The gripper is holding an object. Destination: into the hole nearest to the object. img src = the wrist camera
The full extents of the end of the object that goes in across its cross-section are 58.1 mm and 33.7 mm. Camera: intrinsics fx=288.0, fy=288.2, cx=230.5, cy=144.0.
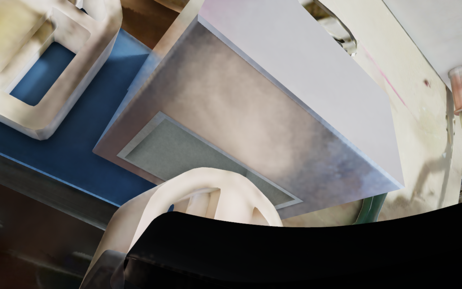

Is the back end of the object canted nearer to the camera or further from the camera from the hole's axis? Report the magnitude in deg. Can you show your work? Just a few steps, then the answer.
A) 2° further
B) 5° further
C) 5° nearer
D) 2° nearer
If it were straight, the object would be seen about 62° from end-on
It's seen about 67° from end-on
Its back end leans 67 - 62 = 5° further from the camera, so its leading end points nearer to the camera
=> B
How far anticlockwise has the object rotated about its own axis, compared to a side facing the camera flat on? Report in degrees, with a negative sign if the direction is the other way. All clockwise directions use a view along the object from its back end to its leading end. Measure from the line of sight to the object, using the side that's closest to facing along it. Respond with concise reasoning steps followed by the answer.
Across its leading end, its midline runs from [197, 175] to [234, 194]
Square to the camera, that would run from [193, 179] to [239, 191]
So it's rolled about 29° clockwise
=> -29
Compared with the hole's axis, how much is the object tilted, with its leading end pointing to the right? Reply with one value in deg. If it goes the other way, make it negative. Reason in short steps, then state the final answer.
Leading end at [216, 185]
10 mm back along its center line: [210, 209]
If it were straight, that would be at [210, 208]
The difference has a component of 0.2 px to the left
At about 2.63 px/mm, that's 0.2 / 2.63 = 0.1 mm
Its back end leans asin(0.1 / 10) = 1° that way, so its leading end points to the right
=> 1
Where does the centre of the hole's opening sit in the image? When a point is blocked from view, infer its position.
[209, 178]
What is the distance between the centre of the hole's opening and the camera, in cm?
11.8 cm
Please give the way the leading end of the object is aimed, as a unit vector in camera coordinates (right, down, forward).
[0.22, -0.83, 0.52]
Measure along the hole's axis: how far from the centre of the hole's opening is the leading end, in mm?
2.4 mm
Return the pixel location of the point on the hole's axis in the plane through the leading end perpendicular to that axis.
[208, 183]
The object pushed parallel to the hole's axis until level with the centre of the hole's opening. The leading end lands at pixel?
[217, 180]
